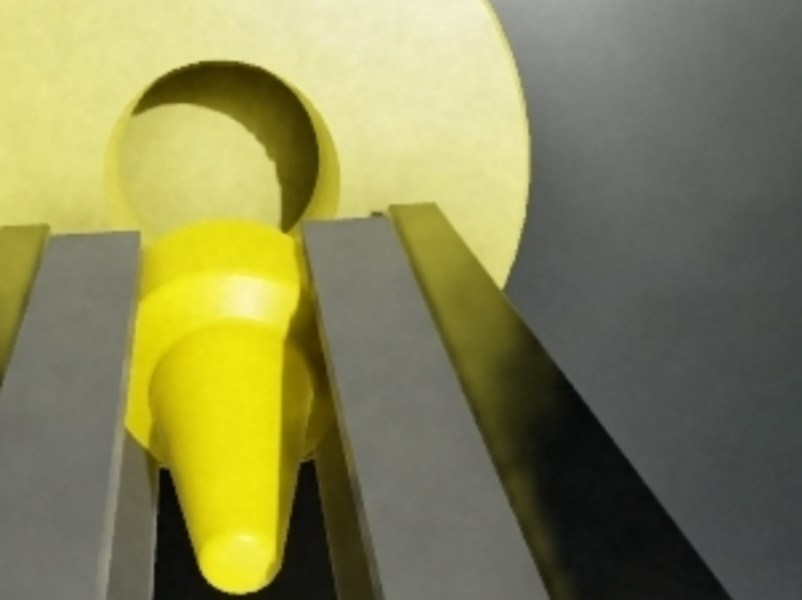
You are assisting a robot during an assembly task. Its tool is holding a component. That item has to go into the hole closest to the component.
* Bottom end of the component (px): x=227, y=319
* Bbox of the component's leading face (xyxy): [115, 216, 337, 413]

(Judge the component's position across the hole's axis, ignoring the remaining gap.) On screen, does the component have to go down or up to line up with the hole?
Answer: Up

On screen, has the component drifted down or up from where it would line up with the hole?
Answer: Down
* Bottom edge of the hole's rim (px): x=225, y=300
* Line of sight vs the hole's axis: 6.9°

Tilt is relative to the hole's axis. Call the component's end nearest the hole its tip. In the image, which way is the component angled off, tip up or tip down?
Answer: Tip up

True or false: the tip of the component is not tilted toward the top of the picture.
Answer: False
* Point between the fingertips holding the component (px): x=228, y=335

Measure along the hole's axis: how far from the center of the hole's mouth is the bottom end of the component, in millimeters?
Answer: Unclear from nearly end-on: roughly 0 to 9 mm. A side view would settle it.
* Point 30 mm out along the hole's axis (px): x=226, y=243
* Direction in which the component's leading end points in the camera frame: [-0.09, -0.51, 0.85]
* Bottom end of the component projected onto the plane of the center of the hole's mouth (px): x=226, y=314
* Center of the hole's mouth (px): x=222, y=184
